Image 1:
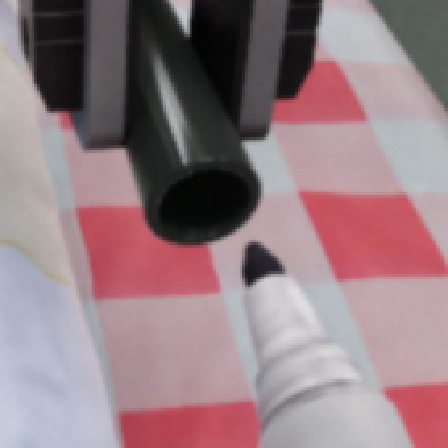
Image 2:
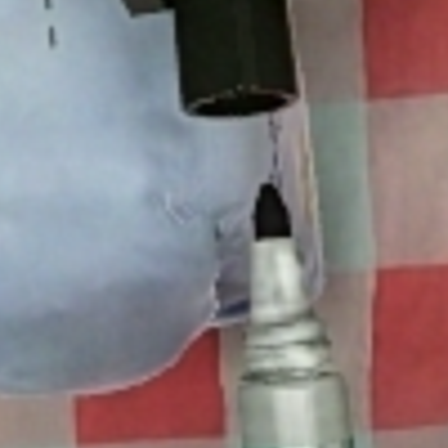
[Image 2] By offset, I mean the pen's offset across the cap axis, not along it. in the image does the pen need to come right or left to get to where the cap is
left
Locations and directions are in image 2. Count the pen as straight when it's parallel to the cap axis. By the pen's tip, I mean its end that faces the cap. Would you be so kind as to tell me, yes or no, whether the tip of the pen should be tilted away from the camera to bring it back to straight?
Yes
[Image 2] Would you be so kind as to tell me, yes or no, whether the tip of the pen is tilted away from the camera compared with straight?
No
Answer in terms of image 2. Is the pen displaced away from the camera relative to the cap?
No
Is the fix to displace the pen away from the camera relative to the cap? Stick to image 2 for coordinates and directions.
Yes
